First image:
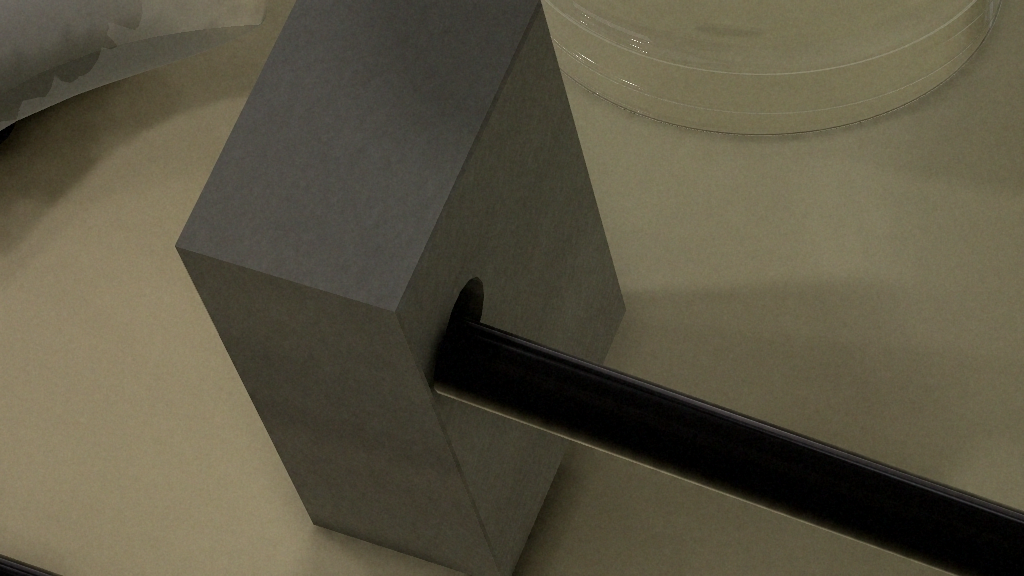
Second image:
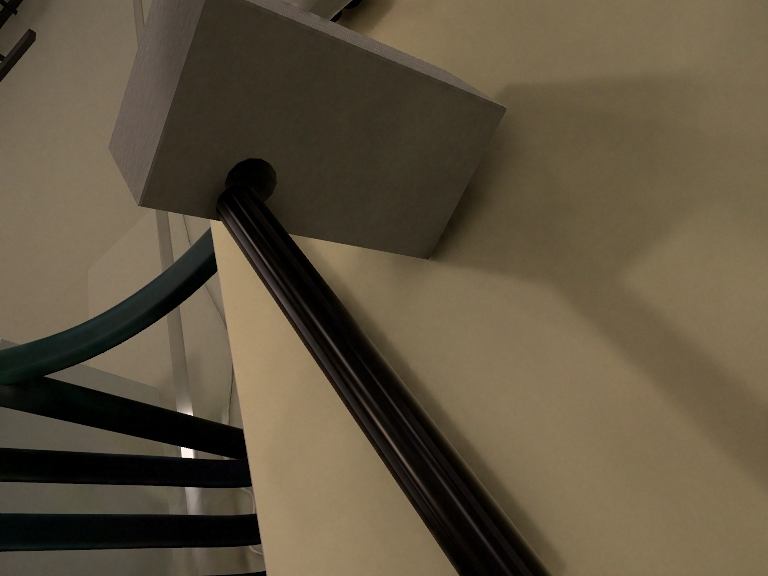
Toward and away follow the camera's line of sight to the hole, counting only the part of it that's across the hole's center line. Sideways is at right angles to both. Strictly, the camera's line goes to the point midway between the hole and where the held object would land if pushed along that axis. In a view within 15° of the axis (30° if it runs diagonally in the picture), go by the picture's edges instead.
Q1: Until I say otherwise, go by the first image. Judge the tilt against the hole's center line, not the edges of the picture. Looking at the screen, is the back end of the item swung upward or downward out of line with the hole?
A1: downward
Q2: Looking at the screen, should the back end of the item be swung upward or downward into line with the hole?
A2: upward
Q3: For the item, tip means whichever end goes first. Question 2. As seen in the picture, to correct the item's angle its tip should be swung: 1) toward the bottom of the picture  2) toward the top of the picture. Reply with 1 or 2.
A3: 1
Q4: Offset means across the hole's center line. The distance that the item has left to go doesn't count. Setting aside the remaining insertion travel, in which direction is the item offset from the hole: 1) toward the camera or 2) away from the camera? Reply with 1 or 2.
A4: 1
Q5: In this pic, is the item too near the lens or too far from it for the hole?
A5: Too near
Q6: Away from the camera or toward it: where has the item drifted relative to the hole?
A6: Toward it
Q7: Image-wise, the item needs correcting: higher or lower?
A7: Higher
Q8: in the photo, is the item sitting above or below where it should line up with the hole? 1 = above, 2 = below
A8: 2
